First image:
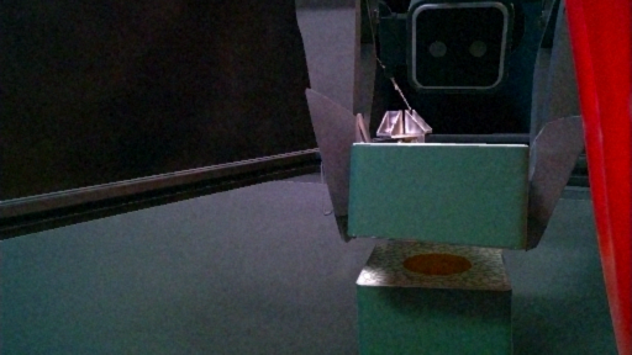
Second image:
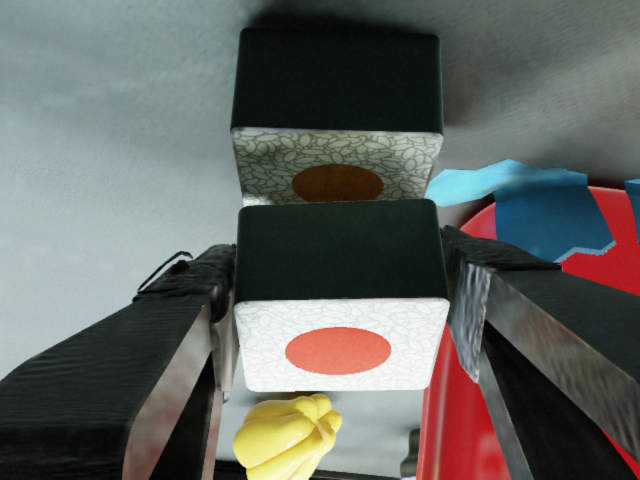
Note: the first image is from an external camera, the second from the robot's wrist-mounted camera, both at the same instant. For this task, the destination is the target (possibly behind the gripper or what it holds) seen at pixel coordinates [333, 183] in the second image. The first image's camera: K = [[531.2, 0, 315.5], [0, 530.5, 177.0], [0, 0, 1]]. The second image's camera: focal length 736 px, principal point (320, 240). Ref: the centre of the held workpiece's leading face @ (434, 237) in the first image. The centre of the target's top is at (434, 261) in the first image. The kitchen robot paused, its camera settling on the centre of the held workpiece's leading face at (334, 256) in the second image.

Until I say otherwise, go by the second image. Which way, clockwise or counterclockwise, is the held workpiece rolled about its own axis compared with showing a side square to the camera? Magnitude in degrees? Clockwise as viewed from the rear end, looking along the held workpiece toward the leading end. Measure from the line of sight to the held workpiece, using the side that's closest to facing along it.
clockwise, 3°
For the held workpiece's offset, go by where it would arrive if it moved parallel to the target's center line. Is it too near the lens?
No
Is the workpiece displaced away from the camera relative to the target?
Yes
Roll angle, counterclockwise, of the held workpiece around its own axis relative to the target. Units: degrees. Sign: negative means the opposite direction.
1
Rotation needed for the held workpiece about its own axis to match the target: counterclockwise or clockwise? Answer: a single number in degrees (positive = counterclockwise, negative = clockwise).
-1
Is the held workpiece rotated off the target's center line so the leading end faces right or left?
left
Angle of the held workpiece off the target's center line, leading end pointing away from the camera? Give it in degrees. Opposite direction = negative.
11
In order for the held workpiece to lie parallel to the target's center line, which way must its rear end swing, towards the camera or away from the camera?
away
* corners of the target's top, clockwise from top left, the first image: (375, 241), (501, 243), (514, 287), (353, 282)
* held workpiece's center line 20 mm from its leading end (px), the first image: (438, 155)
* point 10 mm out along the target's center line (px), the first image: (433, 224)
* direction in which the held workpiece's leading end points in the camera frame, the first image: [-0.06, 1.00, -0.02]
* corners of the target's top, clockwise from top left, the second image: (227, 126), (446, 135), (417, 228), (244, 221)
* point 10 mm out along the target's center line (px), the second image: (332, 230)
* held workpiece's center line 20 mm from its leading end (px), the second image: (339, 345)
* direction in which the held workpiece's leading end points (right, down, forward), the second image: [-0.04, -0.82, 0.57]
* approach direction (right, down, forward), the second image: [0.04, -0.91, 0.41]
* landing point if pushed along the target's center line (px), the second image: (335, 212)
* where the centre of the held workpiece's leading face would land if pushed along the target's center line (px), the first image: (435, 276)
